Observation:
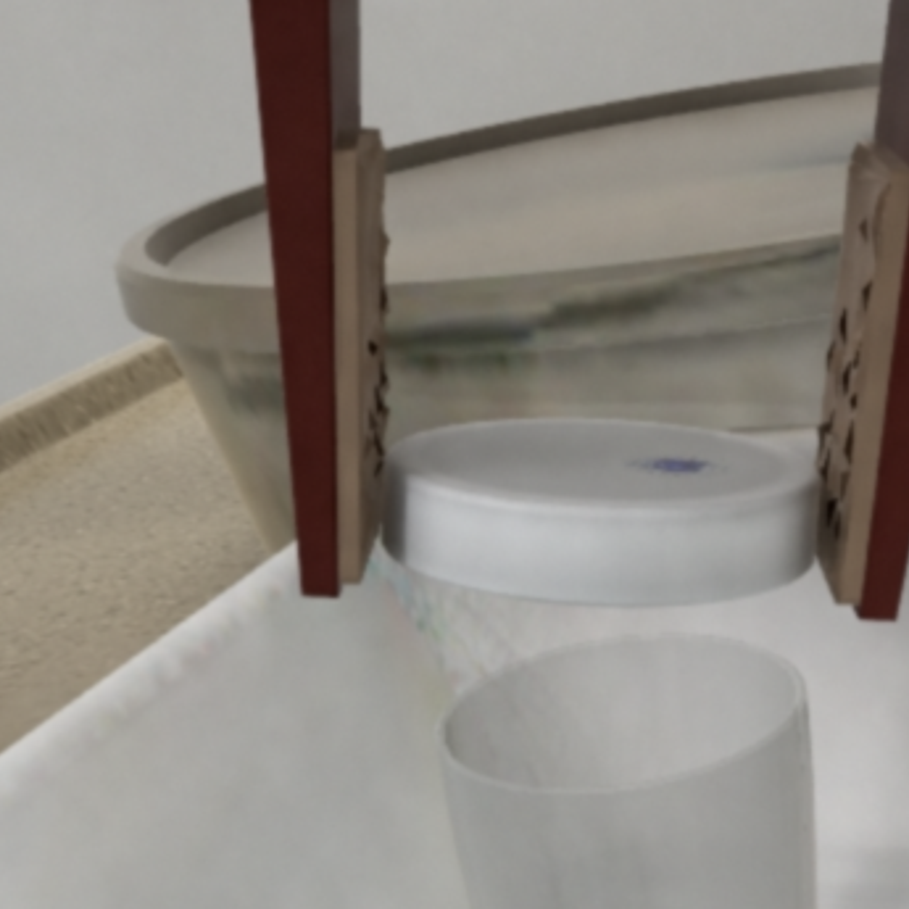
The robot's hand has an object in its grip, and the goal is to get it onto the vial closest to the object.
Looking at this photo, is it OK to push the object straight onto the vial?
No. Tilt the object's upper end 11 degrees left and 4 degrees toward the camera, pivoting on its bottom. Then slide it straight on.
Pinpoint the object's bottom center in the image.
[597, 546]
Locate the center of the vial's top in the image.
[617, 704]
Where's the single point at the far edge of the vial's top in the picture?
[608, 636]
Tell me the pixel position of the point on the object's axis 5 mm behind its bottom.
[599, 497]
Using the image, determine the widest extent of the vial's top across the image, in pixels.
375 px
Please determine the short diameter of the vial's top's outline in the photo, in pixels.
151 px
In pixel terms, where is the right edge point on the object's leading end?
[812, 553]
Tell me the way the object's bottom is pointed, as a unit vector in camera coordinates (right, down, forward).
[-0.03, 0.91, 0.41]
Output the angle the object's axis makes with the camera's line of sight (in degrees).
76 degrees
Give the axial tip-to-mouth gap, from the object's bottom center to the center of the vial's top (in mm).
17 mm
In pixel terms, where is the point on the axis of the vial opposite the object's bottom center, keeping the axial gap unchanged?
[596, 547]
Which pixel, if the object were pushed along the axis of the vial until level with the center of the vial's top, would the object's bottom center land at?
[619, 703]
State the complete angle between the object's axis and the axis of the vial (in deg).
11 degrees
